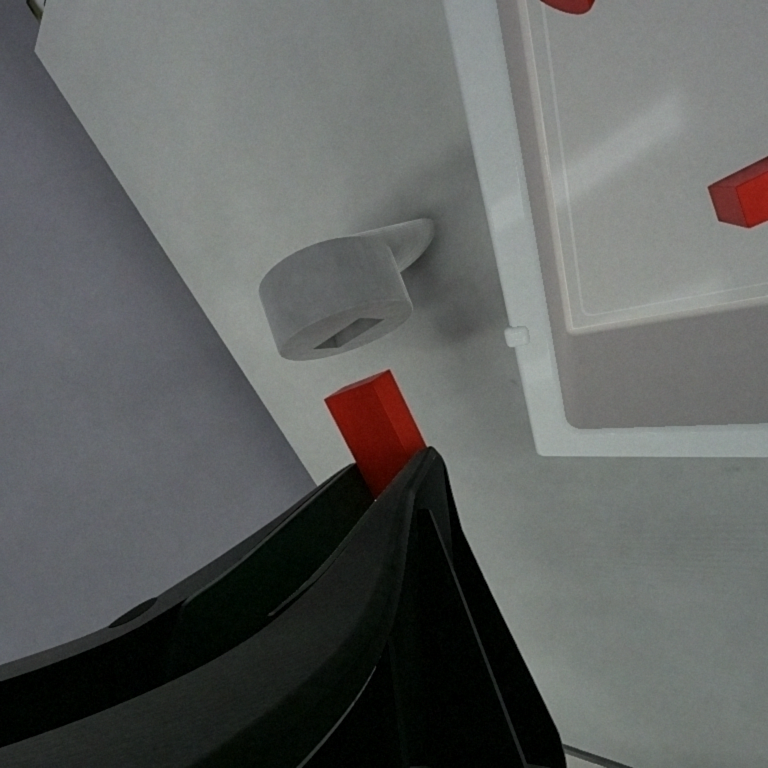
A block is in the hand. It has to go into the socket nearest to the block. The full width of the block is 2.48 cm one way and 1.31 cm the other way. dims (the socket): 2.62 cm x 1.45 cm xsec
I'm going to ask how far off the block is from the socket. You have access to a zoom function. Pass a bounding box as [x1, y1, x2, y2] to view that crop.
[220, 250, 520, 550]
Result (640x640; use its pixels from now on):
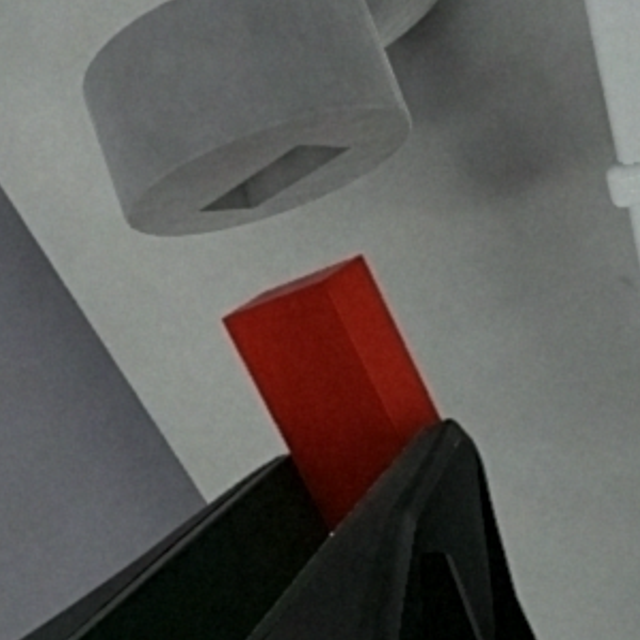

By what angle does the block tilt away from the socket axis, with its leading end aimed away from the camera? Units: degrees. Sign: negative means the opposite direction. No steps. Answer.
-13.9

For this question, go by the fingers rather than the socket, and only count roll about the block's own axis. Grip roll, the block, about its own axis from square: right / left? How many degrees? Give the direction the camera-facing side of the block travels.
left, 9.5 deg

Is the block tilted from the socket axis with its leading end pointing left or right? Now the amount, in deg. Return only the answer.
left, 6.2 deg

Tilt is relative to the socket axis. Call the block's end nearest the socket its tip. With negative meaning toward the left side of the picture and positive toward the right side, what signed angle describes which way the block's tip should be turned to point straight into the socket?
+6.2°

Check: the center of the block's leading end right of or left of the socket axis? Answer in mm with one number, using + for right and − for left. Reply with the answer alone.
-3.7

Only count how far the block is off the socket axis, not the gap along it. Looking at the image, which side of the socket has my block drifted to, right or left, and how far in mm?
Left, 3.7 mm
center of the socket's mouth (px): (273, 180)
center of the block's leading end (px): (290, 286)
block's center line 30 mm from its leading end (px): (364, 436)

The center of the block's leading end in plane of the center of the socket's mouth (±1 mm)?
no
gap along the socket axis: 18.6 mm
